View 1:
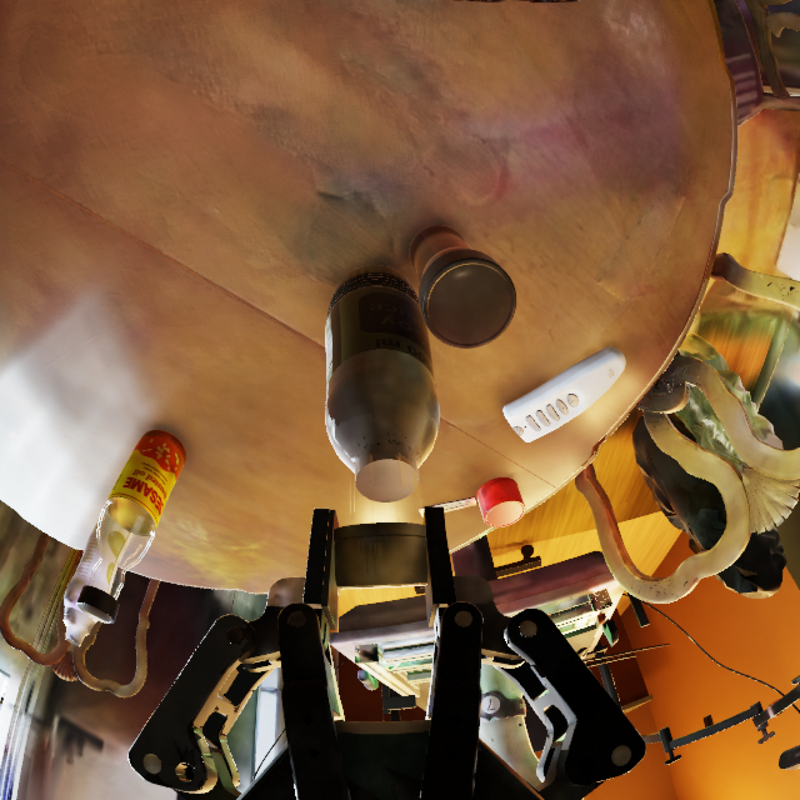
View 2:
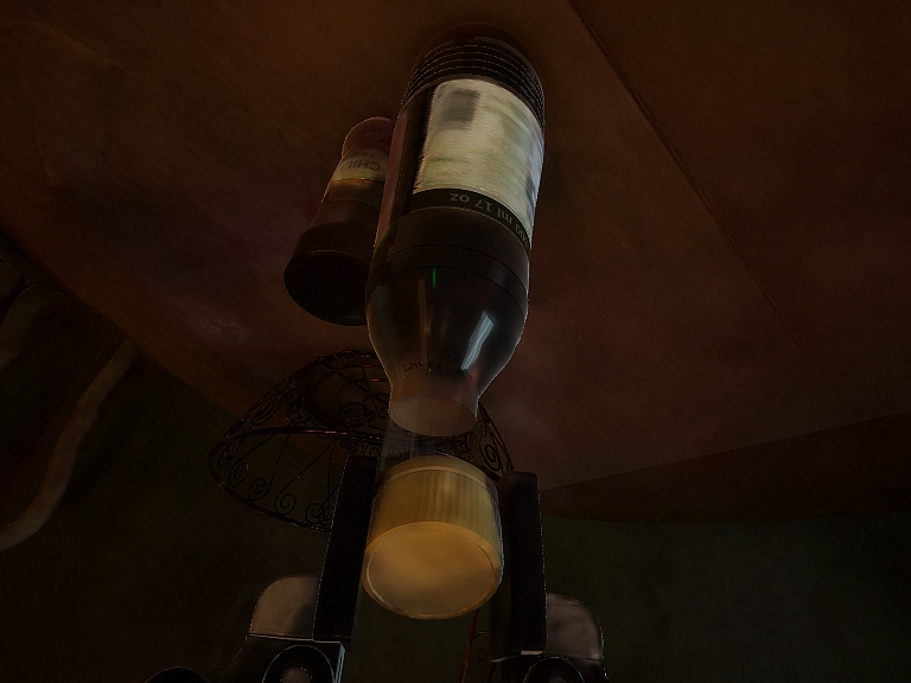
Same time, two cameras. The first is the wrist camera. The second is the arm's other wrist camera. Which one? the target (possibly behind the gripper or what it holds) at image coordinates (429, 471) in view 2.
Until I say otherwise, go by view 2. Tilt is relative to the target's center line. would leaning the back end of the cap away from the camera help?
yes
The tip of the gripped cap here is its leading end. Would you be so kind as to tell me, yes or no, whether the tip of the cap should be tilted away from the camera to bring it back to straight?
No
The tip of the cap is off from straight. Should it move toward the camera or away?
toward
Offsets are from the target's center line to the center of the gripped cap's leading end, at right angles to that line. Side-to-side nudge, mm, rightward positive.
-2.6 mm
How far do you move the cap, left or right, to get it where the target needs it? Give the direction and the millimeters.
2.6 mm left
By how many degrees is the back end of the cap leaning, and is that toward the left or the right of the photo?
2°, toward the right.
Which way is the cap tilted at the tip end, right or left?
Left
